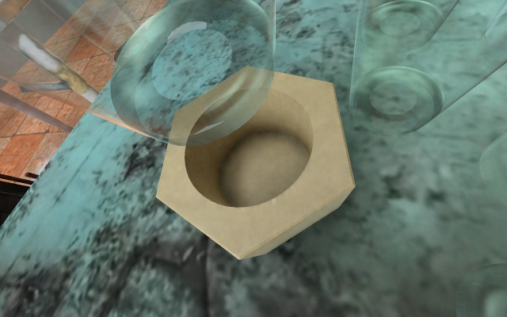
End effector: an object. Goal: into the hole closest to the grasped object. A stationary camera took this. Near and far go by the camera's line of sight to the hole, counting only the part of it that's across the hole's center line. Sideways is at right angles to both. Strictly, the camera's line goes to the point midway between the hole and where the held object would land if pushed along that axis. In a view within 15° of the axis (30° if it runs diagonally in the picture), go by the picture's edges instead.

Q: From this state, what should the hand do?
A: Swing the object's rear end 7 degrees away from the viewer, pivoting on its bottom. Shift the object 5 mm toward the viewer. Then push it straight in.
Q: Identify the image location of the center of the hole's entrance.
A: (243, 139)
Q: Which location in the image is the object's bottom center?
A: (200, 76)
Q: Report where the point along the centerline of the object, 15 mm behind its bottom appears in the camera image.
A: (169, 30)
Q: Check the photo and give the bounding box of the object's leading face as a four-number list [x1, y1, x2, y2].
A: [134, 20, 274, 146]
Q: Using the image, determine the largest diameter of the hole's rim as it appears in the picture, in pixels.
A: 135 px
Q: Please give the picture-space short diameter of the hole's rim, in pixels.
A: 112 px
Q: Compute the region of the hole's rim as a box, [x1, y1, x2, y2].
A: [184, 87, 313, 207]
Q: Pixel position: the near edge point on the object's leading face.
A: (235, 131)
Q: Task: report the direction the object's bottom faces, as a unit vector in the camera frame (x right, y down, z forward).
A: [0.20, 0.30, 0.93]
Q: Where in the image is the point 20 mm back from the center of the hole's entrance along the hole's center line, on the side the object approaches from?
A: (225, 111)
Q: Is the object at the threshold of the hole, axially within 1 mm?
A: No
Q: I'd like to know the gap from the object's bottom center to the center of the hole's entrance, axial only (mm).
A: 33 mm
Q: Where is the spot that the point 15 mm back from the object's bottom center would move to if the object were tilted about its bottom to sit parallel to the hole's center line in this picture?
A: (166, 26)
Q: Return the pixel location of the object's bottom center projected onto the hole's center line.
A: (208, 84)
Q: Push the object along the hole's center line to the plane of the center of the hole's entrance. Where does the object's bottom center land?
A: (237, 133)
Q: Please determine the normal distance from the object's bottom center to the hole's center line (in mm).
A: 5 mm
